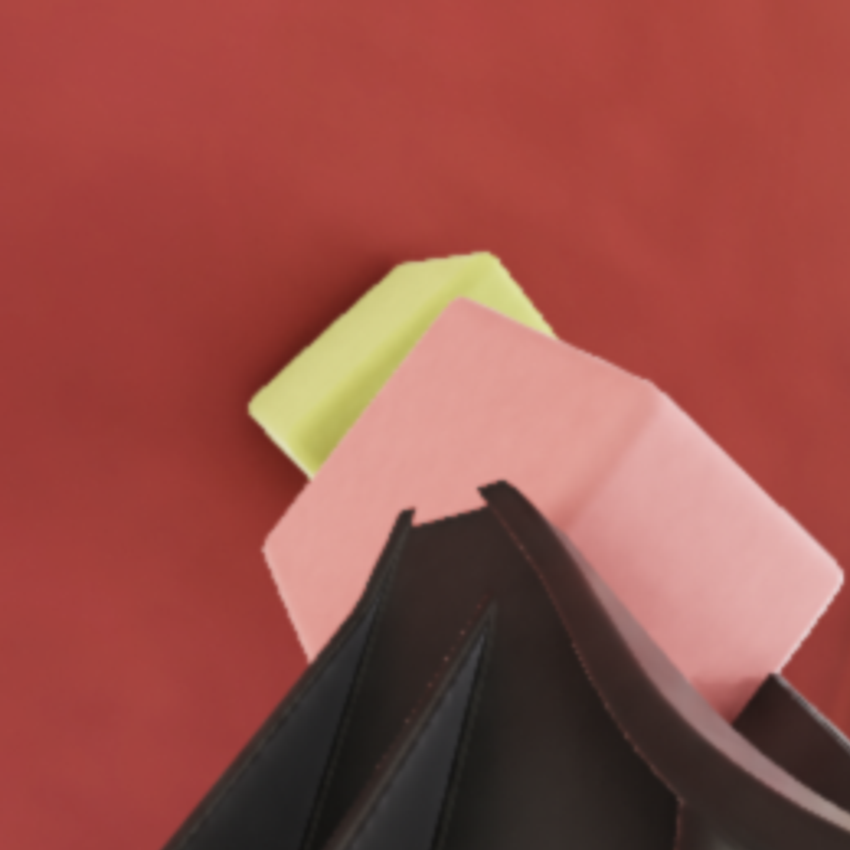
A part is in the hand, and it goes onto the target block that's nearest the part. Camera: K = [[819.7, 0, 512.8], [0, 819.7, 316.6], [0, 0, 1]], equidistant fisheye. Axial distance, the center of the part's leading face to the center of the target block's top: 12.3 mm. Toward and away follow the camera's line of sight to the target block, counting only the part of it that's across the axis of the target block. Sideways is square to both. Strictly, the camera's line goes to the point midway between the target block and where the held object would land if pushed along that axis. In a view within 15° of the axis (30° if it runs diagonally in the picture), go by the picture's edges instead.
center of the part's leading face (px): [469, 499]
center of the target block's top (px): [483, 445]
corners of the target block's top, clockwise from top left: [289, 441], [493, 250], [643, 446], [474, 629]
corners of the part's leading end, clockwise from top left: [453, 290], [645, 457], [483, 665], [258, 544]
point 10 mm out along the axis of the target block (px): [503, 453]
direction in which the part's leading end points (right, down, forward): [-0.45, -0.21, 0.87]
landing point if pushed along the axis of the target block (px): [446, 487]
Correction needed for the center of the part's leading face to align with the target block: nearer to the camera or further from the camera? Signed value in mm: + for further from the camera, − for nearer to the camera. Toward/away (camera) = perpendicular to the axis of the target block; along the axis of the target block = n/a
+4
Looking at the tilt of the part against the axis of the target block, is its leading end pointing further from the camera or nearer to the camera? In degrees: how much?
6 degrees nearer
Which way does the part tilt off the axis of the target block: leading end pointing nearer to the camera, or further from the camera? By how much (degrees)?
6 degrees nearer
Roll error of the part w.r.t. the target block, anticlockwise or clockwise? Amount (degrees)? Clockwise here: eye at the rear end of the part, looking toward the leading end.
12 degrees anticlockwise
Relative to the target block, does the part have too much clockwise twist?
No.
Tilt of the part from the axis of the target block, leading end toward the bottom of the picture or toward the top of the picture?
up
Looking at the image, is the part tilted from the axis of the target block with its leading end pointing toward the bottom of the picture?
no
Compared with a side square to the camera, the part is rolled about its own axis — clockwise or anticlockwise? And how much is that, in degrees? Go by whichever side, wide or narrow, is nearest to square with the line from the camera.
9 degrees anticlockwise
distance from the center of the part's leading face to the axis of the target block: 12 mm
